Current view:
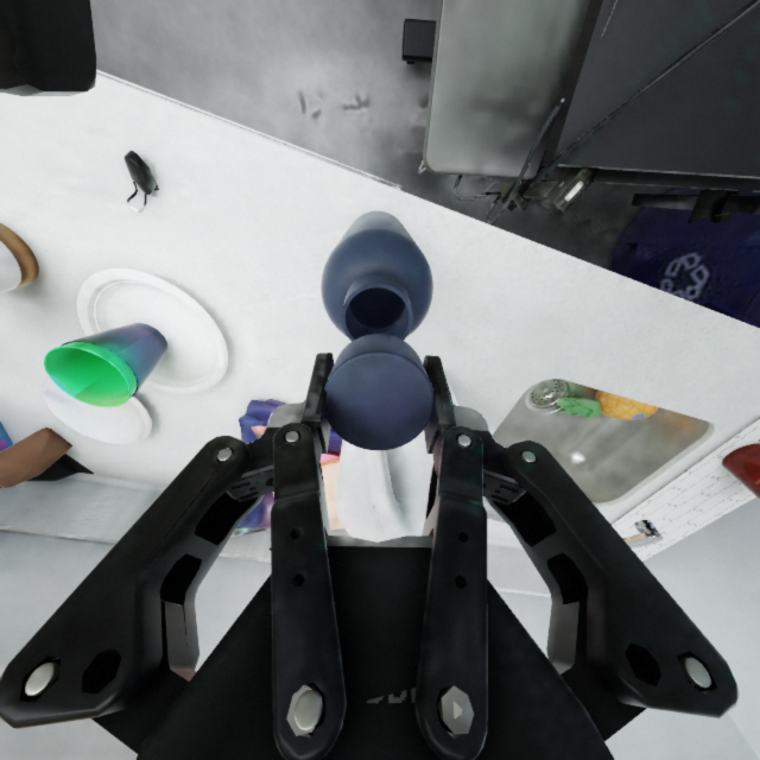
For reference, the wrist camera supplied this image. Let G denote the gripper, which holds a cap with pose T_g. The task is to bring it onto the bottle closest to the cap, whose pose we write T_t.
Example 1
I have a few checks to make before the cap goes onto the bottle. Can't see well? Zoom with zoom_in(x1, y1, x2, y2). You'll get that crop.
zoom_in(270, 230, 480, 440)
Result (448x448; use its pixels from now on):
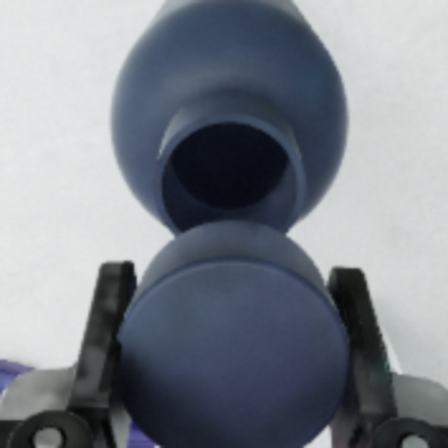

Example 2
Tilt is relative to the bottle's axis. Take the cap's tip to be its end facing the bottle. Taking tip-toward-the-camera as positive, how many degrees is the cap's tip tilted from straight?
-11.9 degrees

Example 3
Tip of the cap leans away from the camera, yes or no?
Yes

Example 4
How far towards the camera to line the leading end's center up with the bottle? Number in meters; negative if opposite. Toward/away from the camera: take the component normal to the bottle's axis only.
0.018

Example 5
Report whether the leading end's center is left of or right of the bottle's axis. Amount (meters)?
right, 0.001 m

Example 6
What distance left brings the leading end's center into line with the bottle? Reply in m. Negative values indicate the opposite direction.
0.001

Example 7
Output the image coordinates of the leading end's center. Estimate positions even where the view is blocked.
[232, 313]

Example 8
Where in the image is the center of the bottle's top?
[229, 191]

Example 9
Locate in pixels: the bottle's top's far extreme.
[229, 259]

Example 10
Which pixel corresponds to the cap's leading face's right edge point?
[328, 313]

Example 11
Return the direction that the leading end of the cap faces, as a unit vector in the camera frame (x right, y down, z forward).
[-0.01, -0.38, 0.92]

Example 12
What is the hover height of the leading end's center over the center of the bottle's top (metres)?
0.025 m

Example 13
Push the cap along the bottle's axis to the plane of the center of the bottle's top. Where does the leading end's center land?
[231, 258]

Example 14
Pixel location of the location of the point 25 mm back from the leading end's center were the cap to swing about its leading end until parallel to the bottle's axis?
[232, 388]
